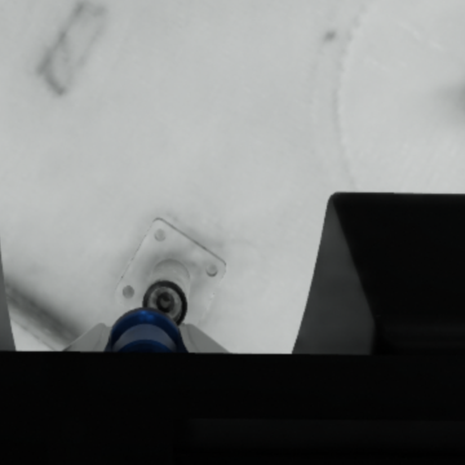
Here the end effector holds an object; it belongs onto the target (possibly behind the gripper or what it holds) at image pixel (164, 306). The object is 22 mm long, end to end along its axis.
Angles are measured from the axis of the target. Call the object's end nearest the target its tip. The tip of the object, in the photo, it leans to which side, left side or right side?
left
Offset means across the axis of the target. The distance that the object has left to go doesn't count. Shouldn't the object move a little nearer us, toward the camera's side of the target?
Yes
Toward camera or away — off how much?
6.7 mm away from the camera.
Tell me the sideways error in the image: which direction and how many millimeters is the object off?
Left, 1.7 mm
